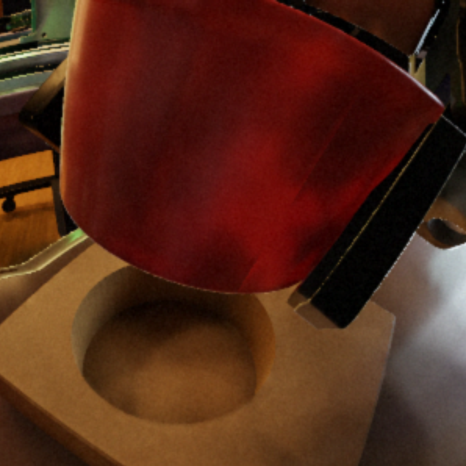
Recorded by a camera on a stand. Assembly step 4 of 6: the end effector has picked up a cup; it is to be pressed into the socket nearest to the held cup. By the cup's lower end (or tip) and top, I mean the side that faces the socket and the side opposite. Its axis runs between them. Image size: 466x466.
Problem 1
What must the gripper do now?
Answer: Tilt the cup's top 10.0° left and 2.4° farther from the camera, pivoting on its lower end. Move the cup 1.3 mm left and 3.4 mm closer to the camera. Then guide it straight in.

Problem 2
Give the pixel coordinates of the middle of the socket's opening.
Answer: (175, 326)

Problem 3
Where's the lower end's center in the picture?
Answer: (199, 192)

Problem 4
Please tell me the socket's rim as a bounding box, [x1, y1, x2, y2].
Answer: [71, 258, 275, 424]

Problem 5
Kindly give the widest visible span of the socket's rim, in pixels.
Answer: 205 px

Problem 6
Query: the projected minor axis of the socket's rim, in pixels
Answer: 164 px

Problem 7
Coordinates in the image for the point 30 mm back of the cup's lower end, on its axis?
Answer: (260, 41)

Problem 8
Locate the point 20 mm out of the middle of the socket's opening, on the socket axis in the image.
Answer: (182, 267)

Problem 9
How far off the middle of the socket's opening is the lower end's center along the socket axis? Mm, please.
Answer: 36.3 mm

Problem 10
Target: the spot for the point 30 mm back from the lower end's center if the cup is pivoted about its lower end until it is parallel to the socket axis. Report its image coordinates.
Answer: (223, 31)

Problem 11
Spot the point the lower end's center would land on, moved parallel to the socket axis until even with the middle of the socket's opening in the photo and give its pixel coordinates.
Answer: (181, 317)
